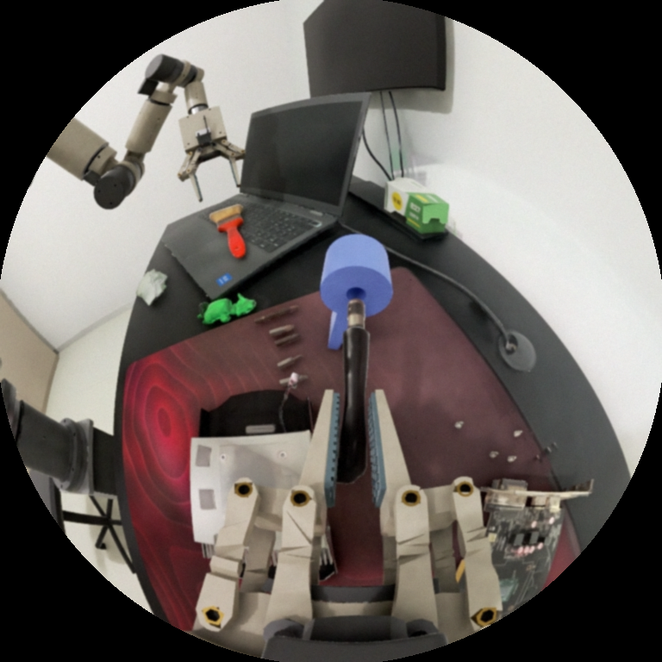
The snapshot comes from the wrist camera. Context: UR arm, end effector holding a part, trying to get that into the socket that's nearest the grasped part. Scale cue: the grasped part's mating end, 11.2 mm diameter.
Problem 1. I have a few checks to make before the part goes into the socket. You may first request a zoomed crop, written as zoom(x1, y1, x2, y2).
zoom(300, 250, 420, 370)
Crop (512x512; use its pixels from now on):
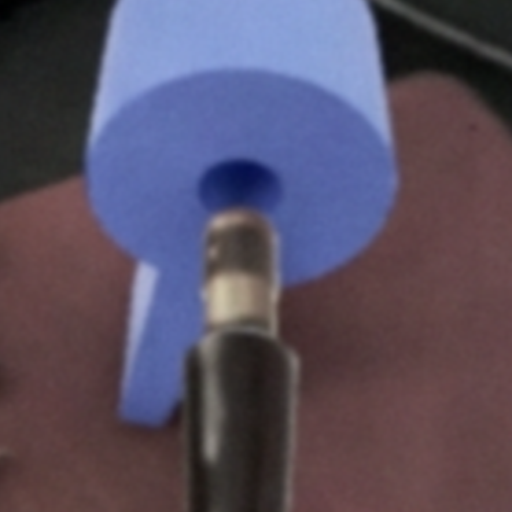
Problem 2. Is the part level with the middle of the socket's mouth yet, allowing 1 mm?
no
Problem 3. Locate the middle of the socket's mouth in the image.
(240, 190)
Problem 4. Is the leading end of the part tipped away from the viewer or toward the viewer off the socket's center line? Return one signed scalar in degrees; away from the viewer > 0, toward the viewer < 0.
-8.3
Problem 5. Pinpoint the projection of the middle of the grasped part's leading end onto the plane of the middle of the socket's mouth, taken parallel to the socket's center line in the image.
(241, 173)
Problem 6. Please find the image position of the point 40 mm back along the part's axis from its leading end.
(235, 470)
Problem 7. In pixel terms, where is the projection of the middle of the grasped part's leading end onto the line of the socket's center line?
(238, 243)
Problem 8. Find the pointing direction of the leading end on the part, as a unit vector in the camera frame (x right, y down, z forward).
[0.07, -0.88, 0.47]
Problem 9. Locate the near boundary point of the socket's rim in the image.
(240, 158)
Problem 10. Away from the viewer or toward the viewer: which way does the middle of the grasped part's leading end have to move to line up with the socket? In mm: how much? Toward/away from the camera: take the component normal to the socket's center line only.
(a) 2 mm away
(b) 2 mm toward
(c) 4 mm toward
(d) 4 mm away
d
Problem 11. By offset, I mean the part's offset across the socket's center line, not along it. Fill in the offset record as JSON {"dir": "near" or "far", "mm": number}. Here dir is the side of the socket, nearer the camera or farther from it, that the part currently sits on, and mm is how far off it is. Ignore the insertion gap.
{"dir": "near", "mm": 4}
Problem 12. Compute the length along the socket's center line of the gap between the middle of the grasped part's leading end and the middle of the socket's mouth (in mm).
12 mm
